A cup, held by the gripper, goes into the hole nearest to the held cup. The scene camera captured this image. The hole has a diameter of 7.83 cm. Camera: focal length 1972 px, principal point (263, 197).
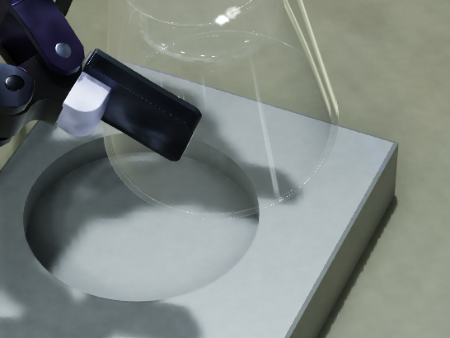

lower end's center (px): (220, 122)
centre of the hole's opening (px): (141, 212)
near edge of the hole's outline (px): (142, 301)
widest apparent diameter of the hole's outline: 236 px
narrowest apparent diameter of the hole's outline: 169 px
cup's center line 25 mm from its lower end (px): (213, 74)
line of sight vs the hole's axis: 44°
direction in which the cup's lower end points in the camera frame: [0.07, 0.57, 0.82]
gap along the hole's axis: 34.3 mm
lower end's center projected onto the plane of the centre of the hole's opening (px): (221, 197)
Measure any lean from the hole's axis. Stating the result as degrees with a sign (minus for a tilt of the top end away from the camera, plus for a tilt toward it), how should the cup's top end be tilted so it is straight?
-10°
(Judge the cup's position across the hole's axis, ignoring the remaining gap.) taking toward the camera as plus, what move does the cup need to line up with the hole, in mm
+5.9 mm
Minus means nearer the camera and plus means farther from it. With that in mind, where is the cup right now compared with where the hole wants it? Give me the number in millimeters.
+5.9 mm
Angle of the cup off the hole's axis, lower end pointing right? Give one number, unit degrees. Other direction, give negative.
+5
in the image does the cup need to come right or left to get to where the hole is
left
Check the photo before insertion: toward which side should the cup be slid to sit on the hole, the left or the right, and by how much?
The left, 27.0 mm
